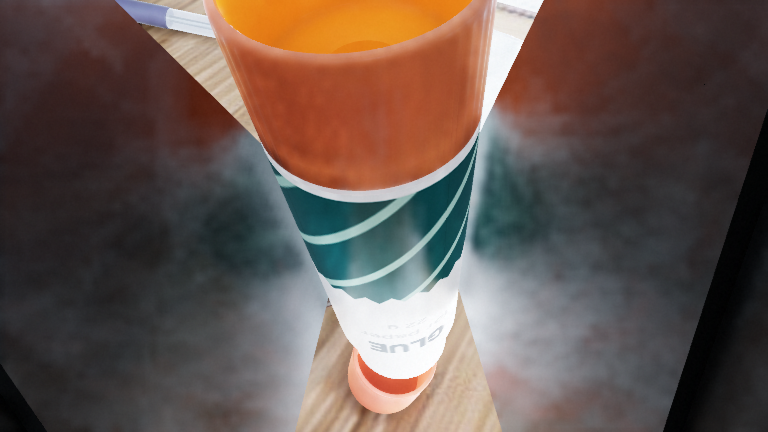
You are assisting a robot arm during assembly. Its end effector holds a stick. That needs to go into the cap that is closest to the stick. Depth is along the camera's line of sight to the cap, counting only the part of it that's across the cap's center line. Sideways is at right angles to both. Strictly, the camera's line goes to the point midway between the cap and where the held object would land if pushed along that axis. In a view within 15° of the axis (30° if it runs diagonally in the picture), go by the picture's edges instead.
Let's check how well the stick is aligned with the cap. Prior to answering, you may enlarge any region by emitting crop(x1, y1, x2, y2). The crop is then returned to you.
crop(300, 82, 650, 432)
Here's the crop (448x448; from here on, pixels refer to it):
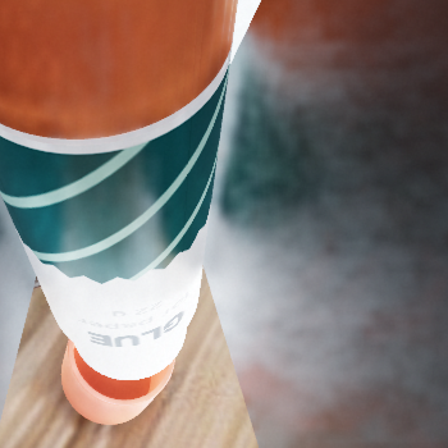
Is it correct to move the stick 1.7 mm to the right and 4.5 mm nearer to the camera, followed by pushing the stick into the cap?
No. That move goes the wrong way. Tilt the stick's back end 11 degrees to the right and 6 degrees further from the camera, pivoting on its lower end. Shift the stick 1.7 mm to the right and 4.5 mm further from the camera. Then push it straight in.
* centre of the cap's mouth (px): (122, 348)
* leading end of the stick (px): (128, 320)
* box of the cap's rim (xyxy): [73, 301, 170, 400]
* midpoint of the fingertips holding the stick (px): (109, 187)
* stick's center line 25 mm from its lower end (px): (121, 271)
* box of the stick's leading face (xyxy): [70, 267, 186, 379]
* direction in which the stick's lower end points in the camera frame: [0.08, 0.54, 0.84]
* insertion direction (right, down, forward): [-0.14, 0.54, 0.83]
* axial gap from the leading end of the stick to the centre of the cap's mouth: 28.9 mm
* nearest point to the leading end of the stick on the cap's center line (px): (145, 306)
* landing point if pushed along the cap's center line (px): (107, 361)
